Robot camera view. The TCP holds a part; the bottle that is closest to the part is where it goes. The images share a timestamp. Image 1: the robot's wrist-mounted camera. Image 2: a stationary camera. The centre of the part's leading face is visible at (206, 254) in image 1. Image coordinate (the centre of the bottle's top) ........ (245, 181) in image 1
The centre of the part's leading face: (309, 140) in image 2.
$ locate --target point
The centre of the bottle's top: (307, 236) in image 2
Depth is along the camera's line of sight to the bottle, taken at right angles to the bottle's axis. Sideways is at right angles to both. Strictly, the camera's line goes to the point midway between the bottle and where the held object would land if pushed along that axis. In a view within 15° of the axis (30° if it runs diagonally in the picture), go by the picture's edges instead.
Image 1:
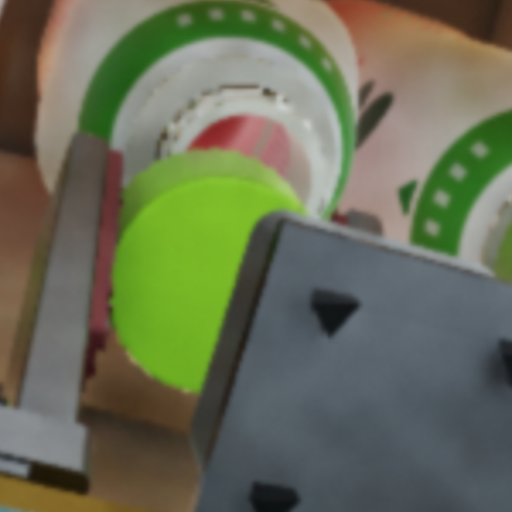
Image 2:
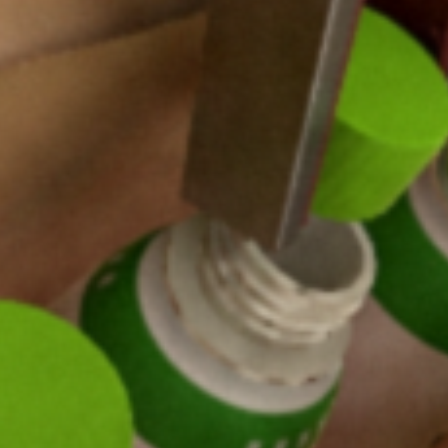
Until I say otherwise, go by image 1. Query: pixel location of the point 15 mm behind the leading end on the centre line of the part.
(218, 284)
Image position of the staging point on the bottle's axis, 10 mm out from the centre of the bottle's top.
(254, 195)
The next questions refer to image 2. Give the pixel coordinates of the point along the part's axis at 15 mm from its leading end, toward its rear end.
(363, 72)
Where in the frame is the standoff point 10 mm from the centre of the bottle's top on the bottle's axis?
(341, 197)
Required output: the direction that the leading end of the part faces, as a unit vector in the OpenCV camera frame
[-0.39, 0.58, 0.72]
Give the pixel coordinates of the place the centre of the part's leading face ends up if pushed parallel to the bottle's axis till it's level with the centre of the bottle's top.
(277, 180)
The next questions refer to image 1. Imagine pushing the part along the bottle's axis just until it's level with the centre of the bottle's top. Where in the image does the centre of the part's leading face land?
(198, 237)
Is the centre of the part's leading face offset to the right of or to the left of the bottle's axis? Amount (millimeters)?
Left, 10.2 mm
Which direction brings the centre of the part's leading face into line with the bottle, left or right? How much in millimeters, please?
Right, 10.2 mm
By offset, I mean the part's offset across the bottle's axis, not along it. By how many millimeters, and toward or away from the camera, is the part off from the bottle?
4.4 mm away from the camera.
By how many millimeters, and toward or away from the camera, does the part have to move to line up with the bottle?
4.4 mm toward the camera.
